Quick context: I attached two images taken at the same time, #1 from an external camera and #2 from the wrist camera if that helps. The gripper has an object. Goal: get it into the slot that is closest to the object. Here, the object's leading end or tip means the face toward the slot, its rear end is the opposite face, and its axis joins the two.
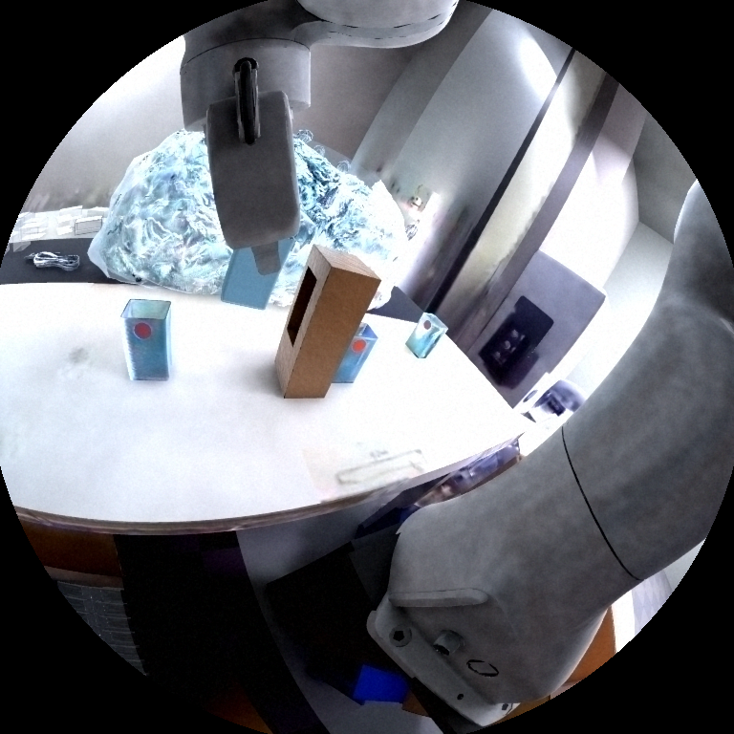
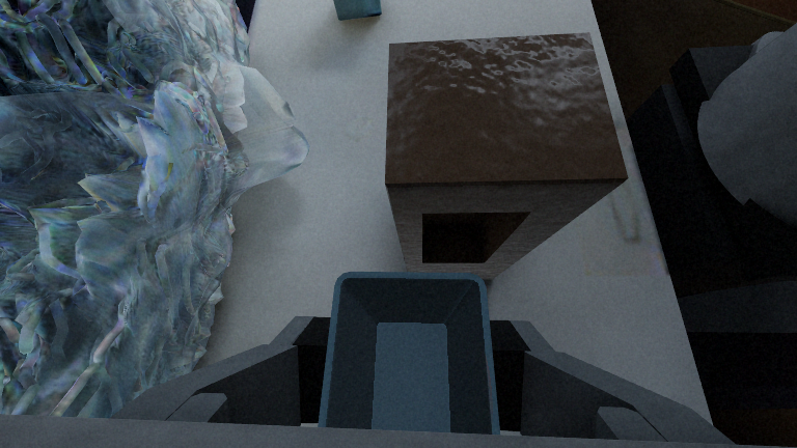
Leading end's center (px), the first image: (277, 270)
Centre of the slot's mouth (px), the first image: (299, 307)
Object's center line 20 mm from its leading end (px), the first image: (255, 264)
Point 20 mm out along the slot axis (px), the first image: (278, 304)
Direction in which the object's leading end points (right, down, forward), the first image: [0.77, 0.12, 0.62]
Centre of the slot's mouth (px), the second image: (461, 244)
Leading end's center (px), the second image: (411, 304)
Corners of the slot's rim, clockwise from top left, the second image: (422, 213), (531, 211), (485, 263), (422, 263)
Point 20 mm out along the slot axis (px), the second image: (464, 296)
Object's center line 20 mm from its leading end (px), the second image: (410, 378)
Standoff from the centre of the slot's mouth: 25 mm
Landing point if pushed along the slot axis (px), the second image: (411, 226)
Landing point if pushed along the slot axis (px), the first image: (303, 275)

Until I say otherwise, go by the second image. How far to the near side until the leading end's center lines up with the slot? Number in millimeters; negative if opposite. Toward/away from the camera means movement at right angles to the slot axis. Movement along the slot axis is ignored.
-24

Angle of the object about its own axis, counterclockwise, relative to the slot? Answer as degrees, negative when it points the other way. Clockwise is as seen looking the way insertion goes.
-1.4

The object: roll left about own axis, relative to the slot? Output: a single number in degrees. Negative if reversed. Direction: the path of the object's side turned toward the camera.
-1.4

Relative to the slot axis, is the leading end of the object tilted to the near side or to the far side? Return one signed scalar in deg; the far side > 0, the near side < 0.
5.8

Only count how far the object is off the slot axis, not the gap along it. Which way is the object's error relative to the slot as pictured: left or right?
Left

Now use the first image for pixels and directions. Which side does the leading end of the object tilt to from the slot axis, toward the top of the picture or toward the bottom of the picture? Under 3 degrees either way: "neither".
Down

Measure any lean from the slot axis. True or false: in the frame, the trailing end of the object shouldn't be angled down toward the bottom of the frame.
False
